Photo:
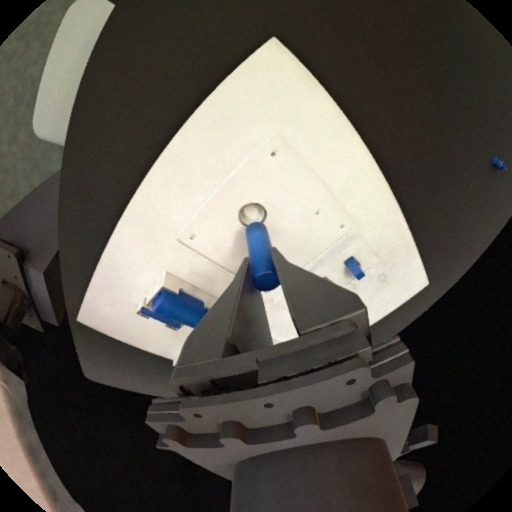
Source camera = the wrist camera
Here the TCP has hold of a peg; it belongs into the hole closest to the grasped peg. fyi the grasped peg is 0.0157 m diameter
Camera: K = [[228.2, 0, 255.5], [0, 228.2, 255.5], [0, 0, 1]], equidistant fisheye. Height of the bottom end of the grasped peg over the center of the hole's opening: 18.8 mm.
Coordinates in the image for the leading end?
(256,231)
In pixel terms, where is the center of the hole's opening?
(252,215)
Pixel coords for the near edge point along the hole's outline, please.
(250,204)
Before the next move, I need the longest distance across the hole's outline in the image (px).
24
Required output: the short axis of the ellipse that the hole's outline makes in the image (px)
21
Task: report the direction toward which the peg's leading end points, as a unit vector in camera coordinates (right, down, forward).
[-0.12, -0.64, 0.76]
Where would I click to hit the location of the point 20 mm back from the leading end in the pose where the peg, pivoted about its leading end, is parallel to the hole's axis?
(259,249)
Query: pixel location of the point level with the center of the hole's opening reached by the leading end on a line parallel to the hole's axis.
(253,217)
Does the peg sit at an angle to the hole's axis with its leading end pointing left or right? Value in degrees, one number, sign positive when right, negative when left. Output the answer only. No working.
0
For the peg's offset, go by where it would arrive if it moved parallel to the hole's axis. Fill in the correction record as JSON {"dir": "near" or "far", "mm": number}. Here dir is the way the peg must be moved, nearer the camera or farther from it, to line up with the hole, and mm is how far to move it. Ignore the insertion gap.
{"dir": "near", "mm": 1.8}
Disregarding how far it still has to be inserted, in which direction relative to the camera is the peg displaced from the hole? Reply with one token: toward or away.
away
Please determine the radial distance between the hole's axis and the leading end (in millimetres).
1.9
